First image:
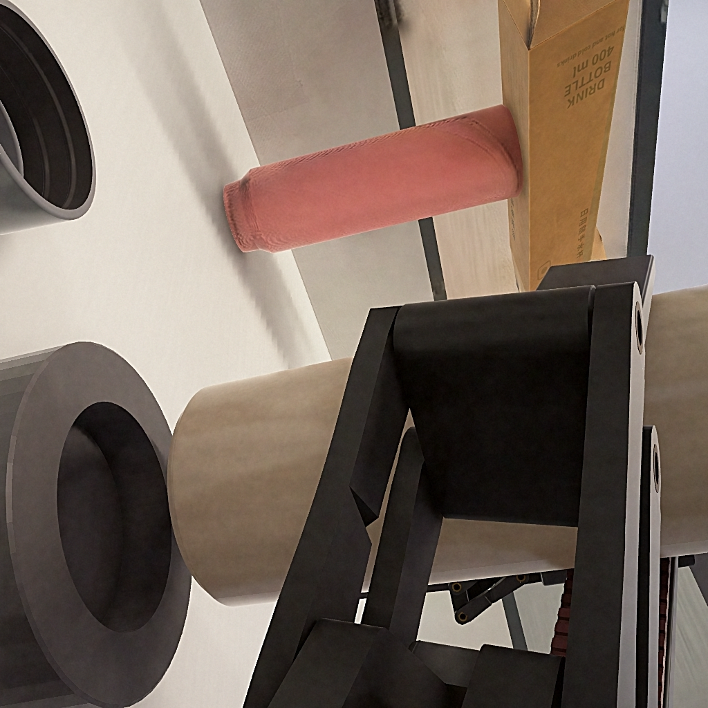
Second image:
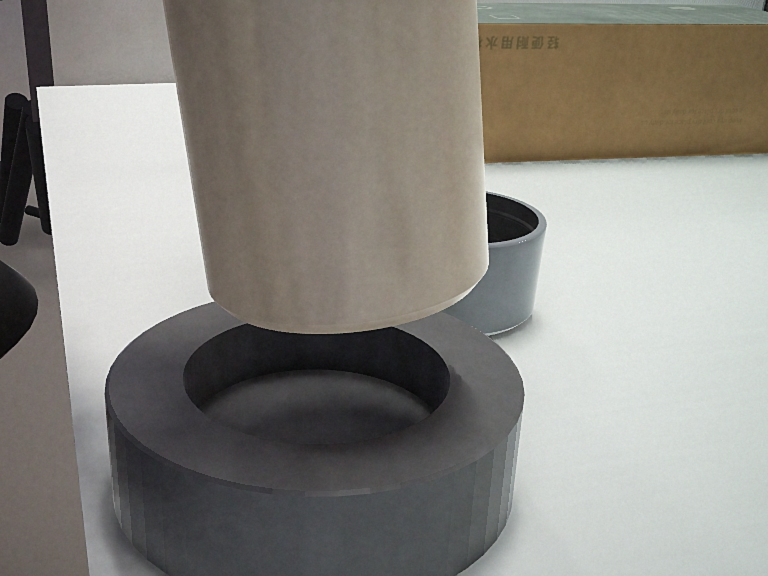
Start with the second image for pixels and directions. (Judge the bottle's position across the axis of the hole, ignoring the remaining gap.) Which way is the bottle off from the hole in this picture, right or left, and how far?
Right, 6.2 mm
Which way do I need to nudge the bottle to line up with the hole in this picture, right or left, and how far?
Left, 6.2 mm
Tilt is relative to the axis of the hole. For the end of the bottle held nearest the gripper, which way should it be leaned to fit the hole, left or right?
right
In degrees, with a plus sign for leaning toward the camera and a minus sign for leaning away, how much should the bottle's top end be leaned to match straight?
+3°
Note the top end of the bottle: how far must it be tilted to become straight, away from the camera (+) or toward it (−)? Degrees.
-3°
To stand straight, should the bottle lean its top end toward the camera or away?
toward
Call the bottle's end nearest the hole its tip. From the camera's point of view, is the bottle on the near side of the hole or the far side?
The near side.
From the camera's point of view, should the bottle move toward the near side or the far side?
Toward the far side.
